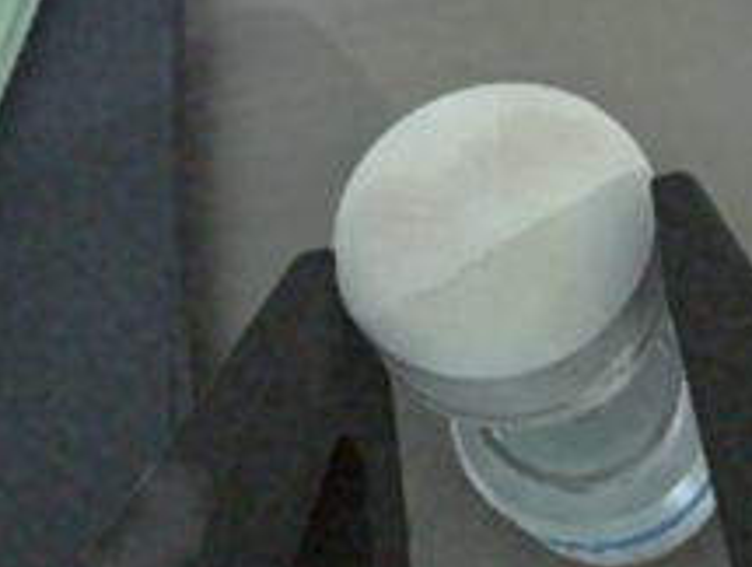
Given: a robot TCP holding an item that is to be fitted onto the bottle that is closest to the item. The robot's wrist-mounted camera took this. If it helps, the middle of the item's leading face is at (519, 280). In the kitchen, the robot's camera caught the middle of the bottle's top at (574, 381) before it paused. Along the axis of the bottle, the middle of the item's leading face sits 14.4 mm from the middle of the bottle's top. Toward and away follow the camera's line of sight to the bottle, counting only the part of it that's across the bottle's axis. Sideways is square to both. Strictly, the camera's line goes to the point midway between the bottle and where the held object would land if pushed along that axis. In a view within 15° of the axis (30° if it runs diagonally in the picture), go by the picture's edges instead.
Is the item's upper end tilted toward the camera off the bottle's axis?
no
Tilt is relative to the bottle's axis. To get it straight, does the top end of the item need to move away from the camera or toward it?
Toward
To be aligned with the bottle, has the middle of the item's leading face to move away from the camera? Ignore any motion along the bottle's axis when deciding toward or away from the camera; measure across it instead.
no
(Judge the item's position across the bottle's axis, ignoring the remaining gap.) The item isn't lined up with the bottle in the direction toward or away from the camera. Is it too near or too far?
Too far
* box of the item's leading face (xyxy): [370, 145, 676, 430]
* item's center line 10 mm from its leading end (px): (494, 232)
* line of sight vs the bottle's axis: 17°
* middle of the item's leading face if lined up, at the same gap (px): (549, 339)
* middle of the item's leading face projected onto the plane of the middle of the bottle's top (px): (546, 328)
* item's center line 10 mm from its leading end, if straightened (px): (496, 239)
